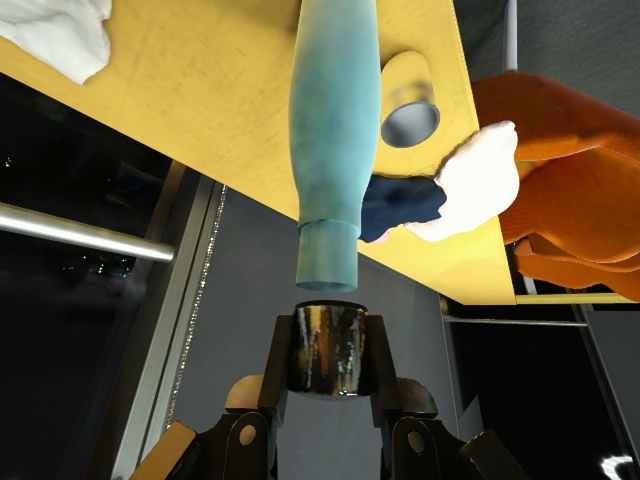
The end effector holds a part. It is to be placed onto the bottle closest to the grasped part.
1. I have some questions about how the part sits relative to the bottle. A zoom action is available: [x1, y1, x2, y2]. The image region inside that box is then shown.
[240, 280, 410, 450]
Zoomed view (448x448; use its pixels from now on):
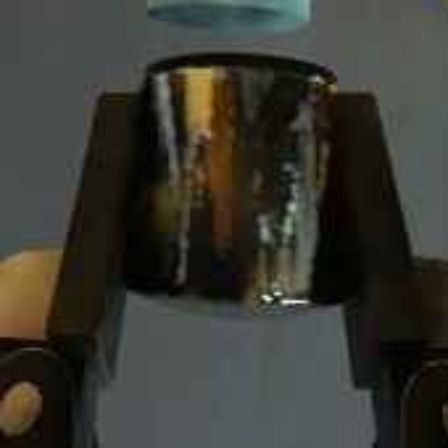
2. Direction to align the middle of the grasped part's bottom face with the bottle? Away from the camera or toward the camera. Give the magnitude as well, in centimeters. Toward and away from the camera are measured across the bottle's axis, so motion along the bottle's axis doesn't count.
Can't tell exactly from this view: probably between 0.80 cm toward and 0.70 cm away. I'd look again from closer, or from another side.
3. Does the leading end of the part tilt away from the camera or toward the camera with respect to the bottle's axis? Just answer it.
away
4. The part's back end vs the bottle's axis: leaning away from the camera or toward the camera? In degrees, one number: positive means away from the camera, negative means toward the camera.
-10
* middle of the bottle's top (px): (227, 20)
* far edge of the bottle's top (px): (227, 31)
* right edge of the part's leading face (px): (335, 82)
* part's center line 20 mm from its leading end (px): (235, 196)
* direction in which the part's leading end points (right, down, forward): [0.06, -0.85, 0.52]
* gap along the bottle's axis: 1.06 cm
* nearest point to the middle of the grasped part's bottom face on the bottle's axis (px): (224, 77)
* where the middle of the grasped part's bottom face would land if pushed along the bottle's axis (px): (241, 21)
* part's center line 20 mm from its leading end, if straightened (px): (235, 196)
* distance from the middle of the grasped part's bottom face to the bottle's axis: 0.28 cm
